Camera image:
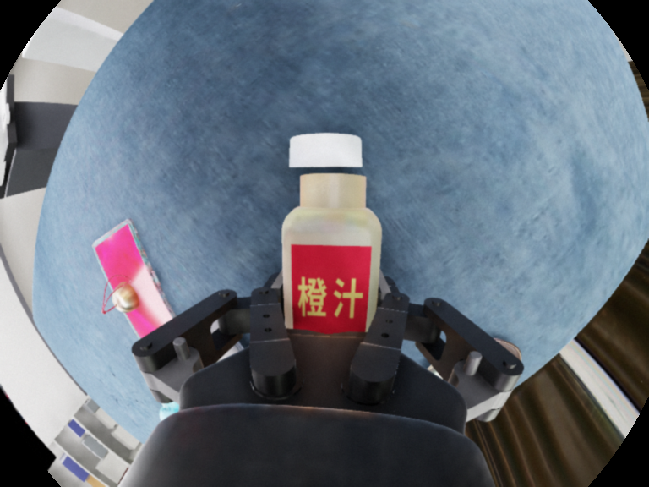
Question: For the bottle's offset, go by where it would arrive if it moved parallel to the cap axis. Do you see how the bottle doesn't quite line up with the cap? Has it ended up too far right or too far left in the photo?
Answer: It's ended up too far right.

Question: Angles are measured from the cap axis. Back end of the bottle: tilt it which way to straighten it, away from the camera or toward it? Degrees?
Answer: Away from the camera, 7°

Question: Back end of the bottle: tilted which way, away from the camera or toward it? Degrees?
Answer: Toward the camera, 7°
